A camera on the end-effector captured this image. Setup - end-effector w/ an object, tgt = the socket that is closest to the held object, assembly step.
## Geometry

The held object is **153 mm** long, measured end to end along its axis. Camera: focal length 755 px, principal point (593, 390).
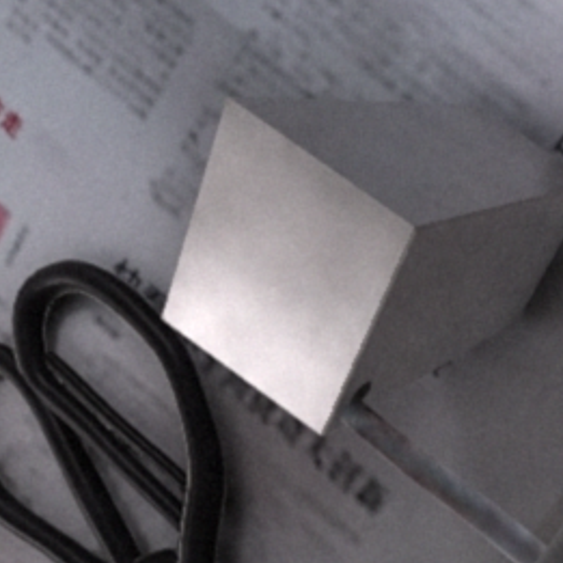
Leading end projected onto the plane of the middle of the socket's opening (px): (344, 406)
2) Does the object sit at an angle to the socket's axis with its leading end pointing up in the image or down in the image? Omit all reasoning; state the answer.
Up
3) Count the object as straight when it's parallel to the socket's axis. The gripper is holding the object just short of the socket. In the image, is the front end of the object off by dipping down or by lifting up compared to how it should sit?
up
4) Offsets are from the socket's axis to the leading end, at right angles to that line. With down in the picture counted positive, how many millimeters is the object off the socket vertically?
3.1 mm
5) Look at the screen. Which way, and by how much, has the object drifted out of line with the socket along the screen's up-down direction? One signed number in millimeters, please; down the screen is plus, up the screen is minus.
+3.1 mm
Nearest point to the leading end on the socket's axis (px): (366, 399)
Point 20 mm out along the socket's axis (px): (452, 461)
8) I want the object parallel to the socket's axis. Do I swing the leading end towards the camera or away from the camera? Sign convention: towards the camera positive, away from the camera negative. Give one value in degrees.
3
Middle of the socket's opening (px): (360, 394)
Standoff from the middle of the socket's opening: 1.3 mm
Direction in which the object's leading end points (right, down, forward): [-0.80, -0.59, 0.13]
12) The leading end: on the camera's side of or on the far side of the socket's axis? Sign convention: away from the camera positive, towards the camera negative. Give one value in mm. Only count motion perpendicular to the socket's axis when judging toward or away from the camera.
-2.7
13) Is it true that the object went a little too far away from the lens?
No
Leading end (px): (351, 410)
